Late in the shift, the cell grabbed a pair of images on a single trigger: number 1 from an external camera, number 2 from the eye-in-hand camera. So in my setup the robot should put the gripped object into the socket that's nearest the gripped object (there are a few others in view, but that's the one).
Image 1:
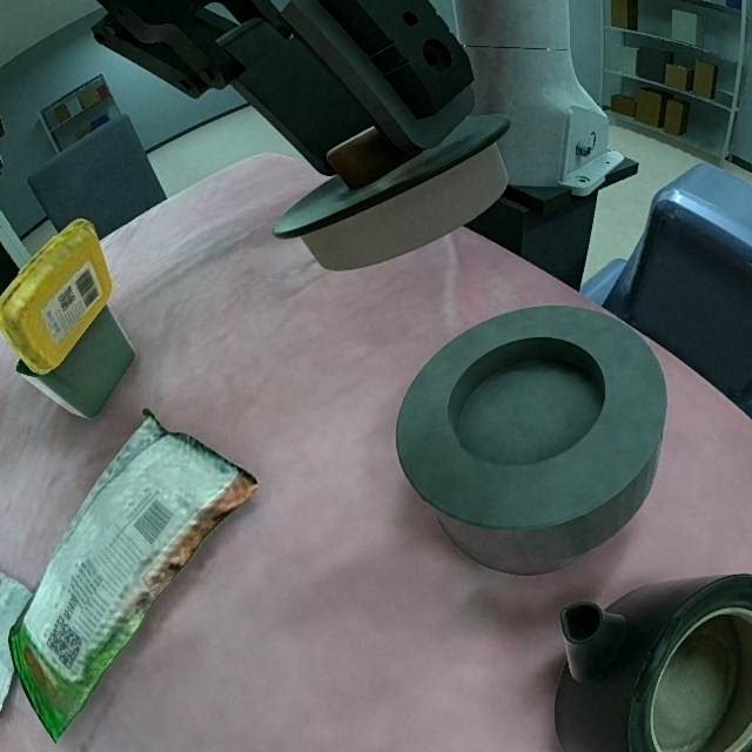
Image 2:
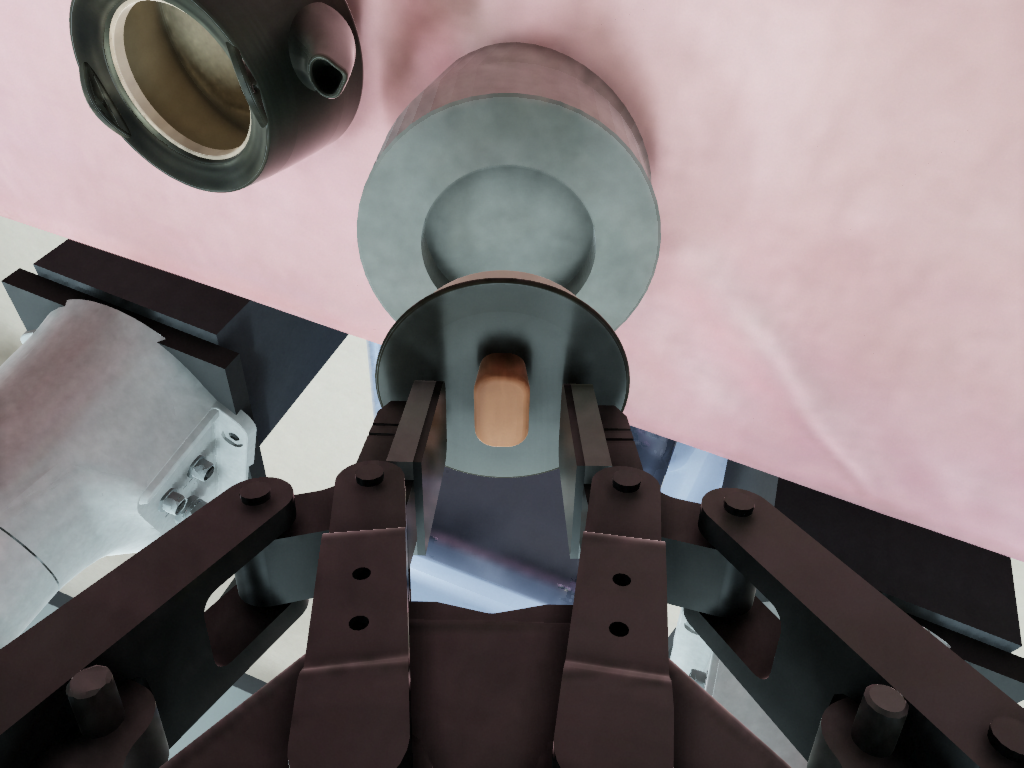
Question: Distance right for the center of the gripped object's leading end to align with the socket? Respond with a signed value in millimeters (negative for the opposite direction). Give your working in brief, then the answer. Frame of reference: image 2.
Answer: Leading end at (503, 356), socket at (508, 249)
Gap along the axis ≈ 79.6 mm
Pushed straight in, it lands at (510, 216)
Its miss has a component of 0.4 px right
Scale that way ≈ 2.91 px/mm
Offset = 0.4 / 2.91 = 0.1 mm
So: -0.1
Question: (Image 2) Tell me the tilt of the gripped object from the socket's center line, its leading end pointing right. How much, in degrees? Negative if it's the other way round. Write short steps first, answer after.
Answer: Leading end at (503, 356)
20 mm back along its center line: (501, 408)
If it were straight, that would be at (501, 407)
The difference has a component of 0.8 px right
At about 4.36 px/mm, that's 0.8 / 4.36 = 0.2 mm
Its rear end leans asin(0.2 / 20) = 1° that way, so its leading end points left
So: -1
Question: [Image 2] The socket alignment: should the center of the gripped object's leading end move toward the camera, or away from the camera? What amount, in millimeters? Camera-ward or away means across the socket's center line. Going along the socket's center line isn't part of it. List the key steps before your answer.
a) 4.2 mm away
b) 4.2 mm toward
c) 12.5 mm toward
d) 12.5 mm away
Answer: Image 2: leading end at (503, 356), socket at (508, 249)
Image 1: leading end at (410, 212), socket at (523, 393)
Let g be the gap along the axis, d the offset away from image 2's camera, and s the offset to the right in image 2
s ≈ 0.1 mm
In image 2 it looks 26.3 mm out along the axis: 0.47 g + 0.88 d = 26.3
In image 1 it looks 48.4 mm out along the axis: 0.68 g + 0.45 d + 0.58 s = 48.4
Solving: g = 79.4 mm, d = -12.5 mm
So: d
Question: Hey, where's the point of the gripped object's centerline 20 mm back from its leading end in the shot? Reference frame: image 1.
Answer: (371, 140)
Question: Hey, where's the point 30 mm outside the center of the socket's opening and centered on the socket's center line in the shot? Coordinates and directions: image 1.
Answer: (503, 332)
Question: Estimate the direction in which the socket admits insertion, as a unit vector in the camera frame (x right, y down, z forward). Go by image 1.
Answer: [0.46, 0.67, 0.57]
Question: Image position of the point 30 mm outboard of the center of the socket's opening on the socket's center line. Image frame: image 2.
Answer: (506, 295)
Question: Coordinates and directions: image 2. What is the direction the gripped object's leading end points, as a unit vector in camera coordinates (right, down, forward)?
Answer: [0.01, -0.63, 0.78]
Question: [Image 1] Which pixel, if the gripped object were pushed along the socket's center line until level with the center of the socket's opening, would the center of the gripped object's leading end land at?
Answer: (502, 416)
